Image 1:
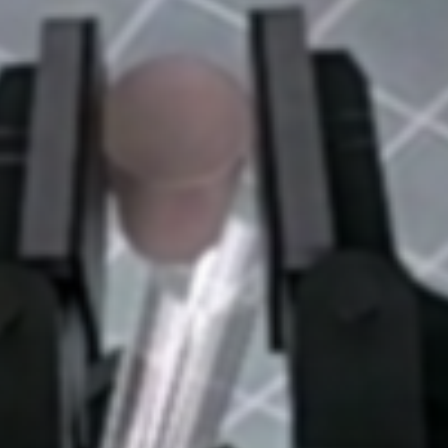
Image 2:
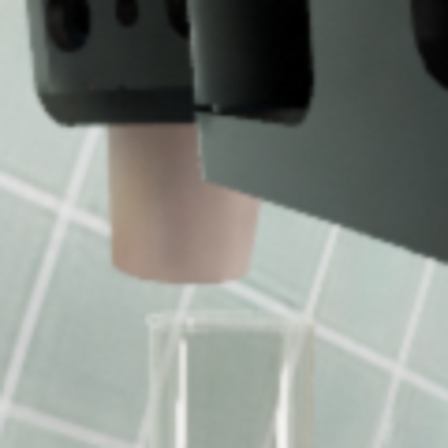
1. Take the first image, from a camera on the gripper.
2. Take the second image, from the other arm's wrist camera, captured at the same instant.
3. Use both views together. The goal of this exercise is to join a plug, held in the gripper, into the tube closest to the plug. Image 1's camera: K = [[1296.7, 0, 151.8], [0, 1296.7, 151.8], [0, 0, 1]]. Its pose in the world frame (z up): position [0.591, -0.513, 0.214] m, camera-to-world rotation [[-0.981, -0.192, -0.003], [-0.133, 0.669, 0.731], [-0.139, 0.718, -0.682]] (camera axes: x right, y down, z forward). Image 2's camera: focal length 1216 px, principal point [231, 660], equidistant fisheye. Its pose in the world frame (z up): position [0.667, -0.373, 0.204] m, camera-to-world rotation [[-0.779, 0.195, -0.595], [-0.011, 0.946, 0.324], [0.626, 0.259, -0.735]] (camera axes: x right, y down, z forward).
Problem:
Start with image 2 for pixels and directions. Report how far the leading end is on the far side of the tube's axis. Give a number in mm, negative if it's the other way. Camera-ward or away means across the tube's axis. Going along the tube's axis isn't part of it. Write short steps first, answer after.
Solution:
Image 2: leading end at [180, 268], tube at [231, 315]
Image 1: leading end at [172, 219], tube at [209, 257]
Let g be the gap along the axis, d the offset away from image 2's camera, and s the offset to the right in image 2
s ≈ -5.9 mm
In image 2 it looks 5.3 mm out along the axis: 1.0 g + 0.05 d = 5.3
In image 1 it looks 3.8 mm out along the axis: 0.63 g + 0.66 d - 0.41 s = 3.8
Solving: g = 5.5 mm, d = -3.1 mm
=> -3.1
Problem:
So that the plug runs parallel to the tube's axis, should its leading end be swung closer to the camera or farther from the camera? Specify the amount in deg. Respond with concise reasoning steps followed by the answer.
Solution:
If it were straight, the plug would be seen about 89° from end-on
It's seen about 76° from end-on
Its back end leans 89 - 76 = 13° closer to the camera, so its leading end points farther from the camera
=> 13 degrees closer
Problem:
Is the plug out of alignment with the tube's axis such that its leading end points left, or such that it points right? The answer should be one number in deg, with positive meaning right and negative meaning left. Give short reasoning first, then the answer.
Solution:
Leading end at [180, 268]
10 mm back along its center line: [185, 181]
If it were straight, that would be at [181, 180]
The difference has a component of 5.0 px right
At about 9.11 px/mm, that's 5.0 / 9.11 = 0.5 mm
Its back end leans asin(0.5 / 10) = 3° that way, so its leading end points left
=> -3
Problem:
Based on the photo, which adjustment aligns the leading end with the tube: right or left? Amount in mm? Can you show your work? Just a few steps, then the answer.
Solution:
Leading end at [180, 268], tube at [231, 315]
Gap along the axis ≈ 5.5 mm
Pushed straight in, it lands at [179, 316]
Its miss has a component of 52.0 px left
Scale that way ≈ 8.83 px/mm
Offset = 52.0 / 8.83 = 5.9 mm
=> 5.9 mm right
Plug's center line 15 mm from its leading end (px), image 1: [174, 167]
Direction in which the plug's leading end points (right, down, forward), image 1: [0.00, 0.51, 0.86]
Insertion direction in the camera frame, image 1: [-0.13, 0.66, 0.74]
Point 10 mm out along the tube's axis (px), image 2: [233, 229]
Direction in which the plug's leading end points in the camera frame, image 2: [-0.07, 0.84, 0.54]
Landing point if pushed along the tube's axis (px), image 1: [167, 242]
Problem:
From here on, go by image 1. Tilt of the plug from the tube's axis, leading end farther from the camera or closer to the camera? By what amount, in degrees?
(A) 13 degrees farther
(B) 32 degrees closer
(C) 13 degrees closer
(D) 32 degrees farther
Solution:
A
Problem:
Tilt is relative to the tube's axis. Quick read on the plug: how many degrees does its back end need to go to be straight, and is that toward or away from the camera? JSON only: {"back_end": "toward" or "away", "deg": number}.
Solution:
{"back_end": "away", "deg": 13}
